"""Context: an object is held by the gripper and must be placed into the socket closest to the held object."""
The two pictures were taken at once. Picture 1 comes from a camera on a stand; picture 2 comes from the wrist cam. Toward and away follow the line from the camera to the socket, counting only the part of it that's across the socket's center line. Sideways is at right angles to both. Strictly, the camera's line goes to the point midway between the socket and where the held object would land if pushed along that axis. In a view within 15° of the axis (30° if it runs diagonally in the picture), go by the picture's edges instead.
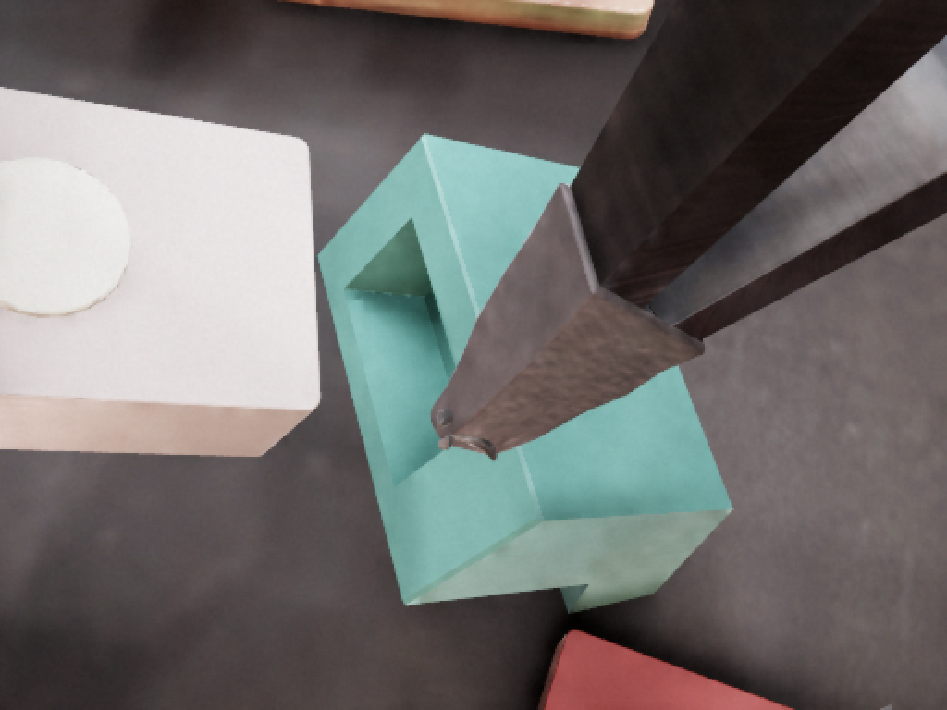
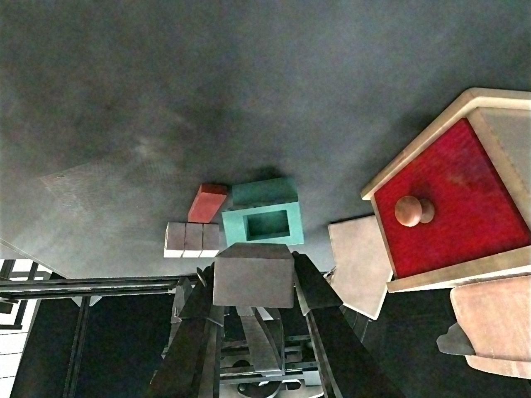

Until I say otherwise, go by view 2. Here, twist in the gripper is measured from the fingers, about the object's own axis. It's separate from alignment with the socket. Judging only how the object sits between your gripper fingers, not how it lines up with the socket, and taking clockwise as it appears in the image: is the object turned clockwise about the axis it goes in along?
Yes
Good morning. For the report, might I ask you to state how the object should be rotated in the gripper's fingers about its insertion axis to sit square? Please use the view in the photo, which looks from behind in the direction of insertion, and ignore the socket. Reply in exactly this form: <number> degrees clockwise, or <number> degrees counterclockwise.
9.7 degrees counterclockwise
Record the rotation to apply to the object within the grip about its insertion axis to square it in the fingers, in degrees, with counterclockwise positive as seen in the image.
+9.7°
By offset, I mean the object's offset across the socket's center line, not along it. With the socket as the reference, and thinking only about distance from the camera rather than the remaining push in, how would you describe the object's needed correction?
Closer to the camera
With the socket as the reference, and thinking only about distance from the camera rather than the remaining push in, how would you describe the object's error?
Further from the camera than the target
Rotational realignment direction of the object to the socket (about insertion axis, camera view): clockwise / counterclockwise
counterclockwise
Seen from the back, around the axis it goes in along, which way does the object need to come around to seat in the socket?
Counterclockwise
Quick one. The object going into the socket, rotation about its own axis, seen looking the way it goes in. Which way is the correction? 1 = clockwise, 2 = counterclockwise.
2
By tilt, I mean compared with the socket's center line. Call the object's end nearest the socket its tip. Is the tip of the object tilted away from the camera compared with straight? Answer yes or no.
yes
